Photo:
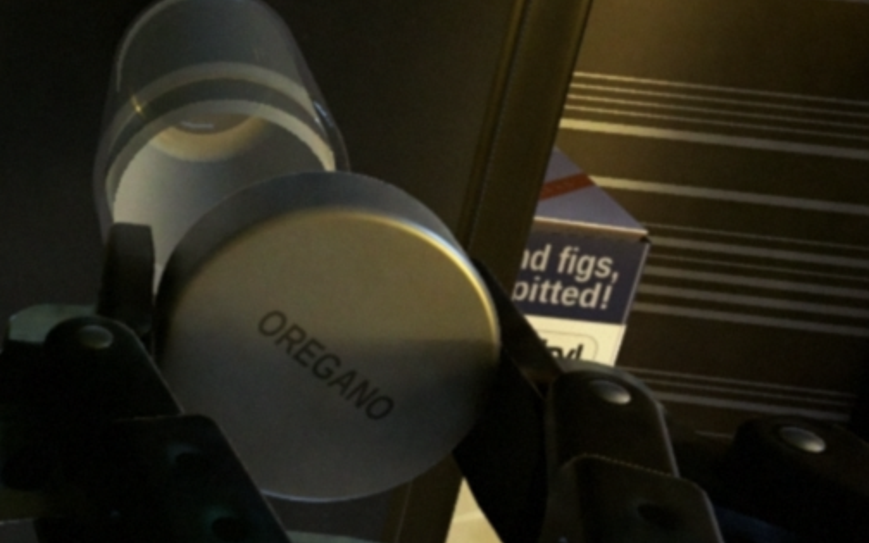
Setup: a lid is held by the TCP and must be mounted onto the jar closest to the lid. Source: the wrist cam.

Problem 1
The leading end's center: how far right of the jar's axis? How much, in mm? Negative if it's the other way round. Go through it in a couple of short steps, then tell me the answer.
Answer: Leading end at [310, 315], jar at [220, 190]
Gap along the axis ≈ 31.8 mm
Pushed straight on, it lands at [285, 226]
Its miss has a component of 56.6 px right
Scale that way ≈ 5.94 px/mm
Offset = 56.6 / 5.94 = 9.5 mm
=> +9.5

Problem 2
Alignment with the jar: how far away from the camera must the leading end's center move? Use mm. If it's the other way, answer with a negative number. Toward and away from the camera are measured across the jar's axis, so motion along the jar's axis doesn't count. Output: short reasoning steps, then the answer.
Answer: Leading end at [310, 315], jar at [220, 190]
Gap along the axis ≈ 31.8 mm
Pushed straight on, it lands at [285, 226]
Its miss has a component of 47.7 px away from the camera
Scale that way ≈ 5.4 px/mm
Offset = 47.7 / 5.4 = 8.8 mm
=> -8.8

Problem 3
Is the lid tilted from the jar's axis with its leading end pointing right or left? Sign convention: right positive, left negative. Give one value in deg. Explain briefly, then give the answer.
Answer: Leading end at [310, 315]
10 mm back along its center line: [321, 351]
If it were straight, that would be at [320, 350]
The difference has a component of 1.7 px right
At about 7.61 px/mm, that's 1.7 / 7.61 = 0.2 mm
Its back end leans asin(0.2 / 10) = 1° that way, so its leading end points left
=> -1
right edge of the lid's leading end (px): [470, 284]
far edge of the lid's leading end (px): [335, 443]
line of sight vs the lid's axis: 30°
